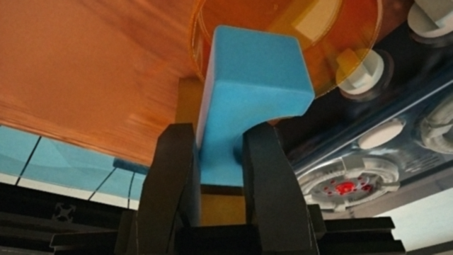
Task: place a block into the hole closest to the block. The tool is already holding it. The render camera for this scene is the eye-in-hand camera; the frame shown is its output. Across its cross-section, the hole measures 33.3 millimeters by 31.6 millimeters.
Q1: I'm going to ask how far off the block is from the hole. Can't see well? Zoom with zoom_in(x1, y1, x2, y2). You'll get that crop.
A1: zoom_in(100, 0, 320, 220)
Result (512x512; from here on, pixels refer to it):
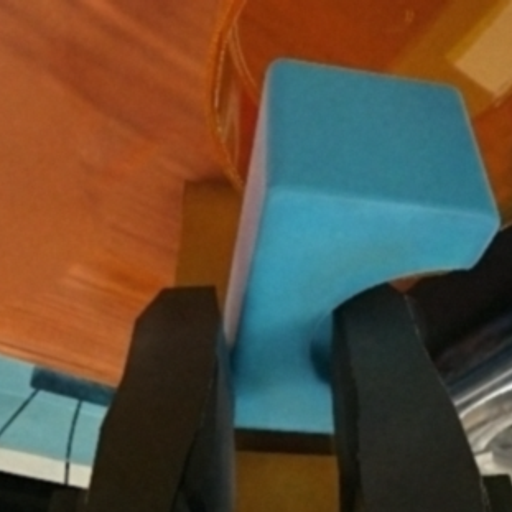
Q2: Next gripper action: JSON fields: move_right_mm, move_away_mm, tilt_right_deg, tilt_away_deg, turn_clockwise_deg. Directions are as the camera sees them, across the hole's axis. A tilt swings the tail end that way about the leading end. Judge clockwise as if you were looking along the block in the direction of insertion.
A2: {"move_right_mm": -0.2, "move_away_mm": 3.5, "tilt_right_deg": 1, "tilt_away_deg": 1, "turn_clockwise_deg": -1}
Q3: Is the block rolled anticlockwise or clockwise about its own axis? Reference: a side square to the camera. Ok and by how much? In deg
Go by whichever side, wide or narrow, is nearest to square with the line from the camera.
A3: anticlockwise, 18.2 degrees
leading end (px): (292, 370)
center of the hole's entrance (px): (283, 391)
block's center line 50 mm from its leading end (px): (352, 204)
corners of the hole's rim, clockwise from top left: (216, 331), (345, 342), (357, 457), (211, 449)
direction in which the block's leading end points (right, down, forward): [-0.19, 0.61, 0.77]
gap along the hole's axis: 14.8 mm
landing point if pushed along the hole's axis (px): (279, 403)
